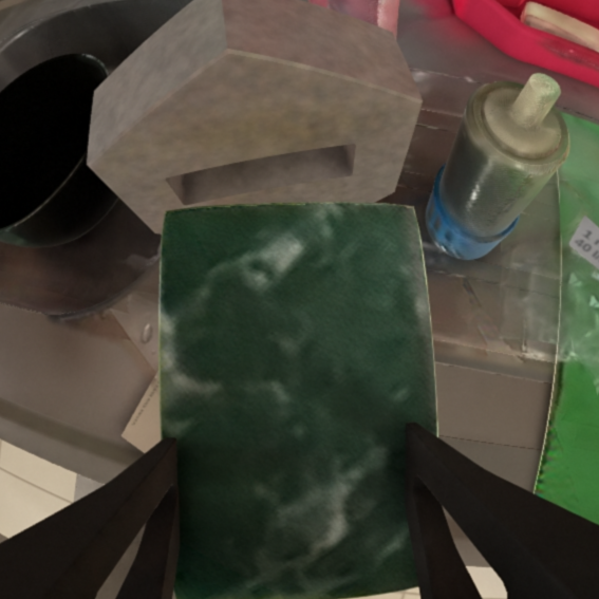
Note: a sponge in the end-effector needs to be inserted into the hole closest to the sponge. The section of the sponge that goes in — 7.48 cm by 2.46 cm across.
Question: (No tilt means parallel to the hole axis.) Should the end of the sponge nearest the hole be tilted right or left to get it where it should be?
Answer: left
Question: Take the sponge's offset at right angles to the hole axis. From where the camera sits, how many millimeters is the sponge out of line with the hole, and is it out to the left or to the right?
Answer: 6.9 mm, to the right
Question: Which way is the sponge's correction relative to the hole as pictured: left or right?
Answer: Left
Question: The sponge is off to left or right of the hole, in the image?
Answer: Right
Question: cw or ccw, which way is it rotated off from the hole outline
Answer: cw
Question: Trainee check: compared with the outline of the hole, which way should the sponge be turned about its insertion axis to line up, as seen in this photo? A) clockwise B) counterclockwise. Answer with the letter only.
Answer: B
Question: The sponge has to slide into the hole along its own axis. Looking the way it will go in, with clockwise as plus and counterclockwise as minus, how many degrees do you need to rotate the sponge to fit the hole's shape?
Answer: -7.3°
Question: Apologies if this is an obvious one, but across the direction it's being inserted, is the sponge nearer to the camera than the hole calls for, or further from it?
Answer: nearer
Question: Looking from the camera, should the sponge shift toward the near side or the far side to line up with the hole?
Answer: Far side
